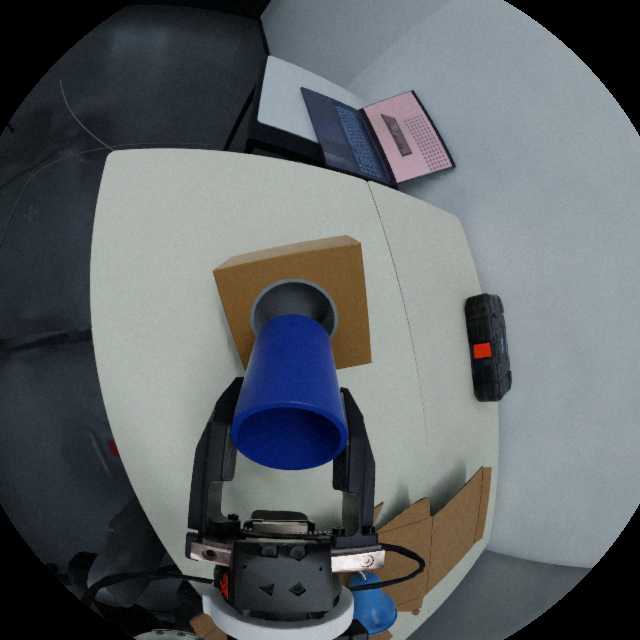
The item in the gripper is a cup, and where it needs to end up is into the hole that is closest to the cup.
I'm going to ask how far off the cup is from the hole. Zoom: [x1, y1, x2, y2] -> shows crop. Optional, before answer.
[140, 220, 400, 480]
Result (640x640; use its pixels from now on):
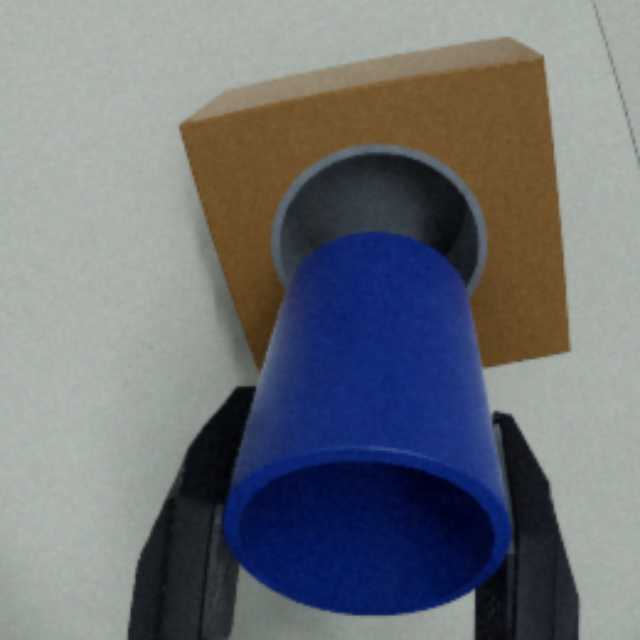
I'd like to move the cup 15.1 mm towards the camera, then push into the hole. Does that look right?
Not yet. Tilt the cup's back end 2° towards the camera, pivoting on its leading end. Then make that move, and slide it straight in.
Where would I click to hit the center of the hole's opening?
[379, 249]
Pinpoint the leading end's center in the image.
[376, 316]
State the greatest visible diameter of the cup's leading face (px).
187 px
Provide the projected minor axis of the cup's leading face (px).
157 px
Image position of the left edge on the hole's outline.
[279, 246]
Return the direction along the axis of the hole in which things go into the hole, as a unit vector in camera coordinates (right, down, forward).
[-0.08, -0.41, 0.91]
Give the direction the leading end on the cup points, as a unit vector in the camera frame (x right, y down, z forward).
[-0.06, -0.45, 0.89]
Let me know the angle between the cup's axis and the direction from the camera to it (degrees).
33°
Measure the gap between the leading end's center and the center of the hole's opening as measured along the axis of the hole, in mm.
9.6 mm
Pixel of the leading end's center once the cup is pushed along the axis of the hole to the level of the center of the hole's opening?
[377, 299]
